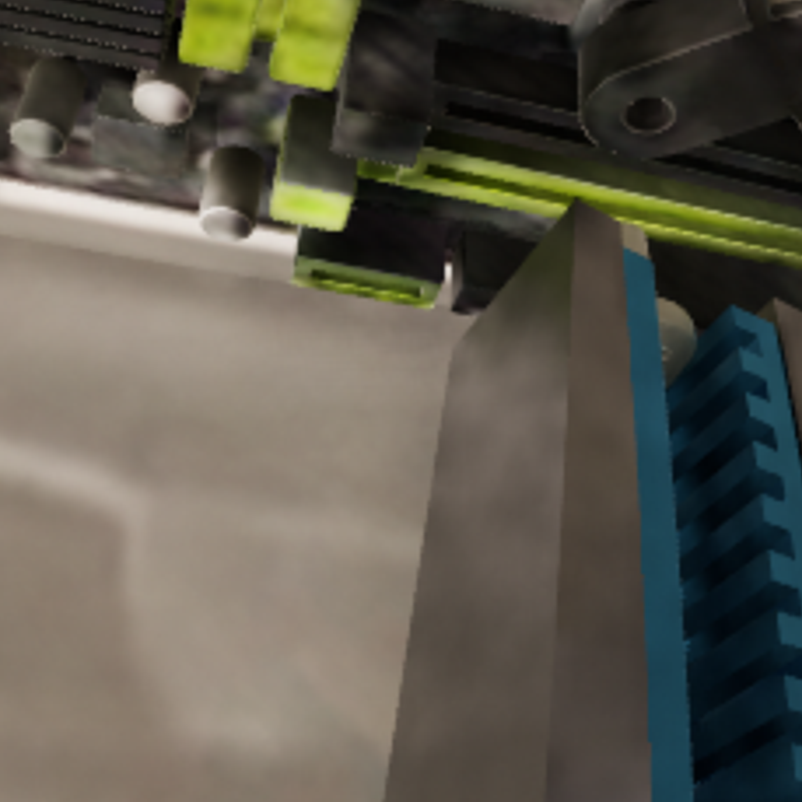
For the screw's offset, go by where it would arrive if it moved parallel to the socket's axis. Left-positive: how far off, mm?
3 mm
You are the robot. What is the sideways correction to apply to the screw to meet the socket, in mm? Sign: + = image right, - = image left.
+3 mm
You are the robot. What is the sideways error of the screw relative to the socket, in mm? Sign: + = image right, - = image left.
-3 mm
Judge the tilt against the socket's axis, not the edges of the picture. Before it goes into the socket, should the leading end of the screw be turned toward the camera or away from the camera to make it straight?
toward
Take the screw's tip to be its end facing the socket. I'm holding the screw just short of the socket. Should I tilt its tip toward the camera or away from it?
Toward the camera.
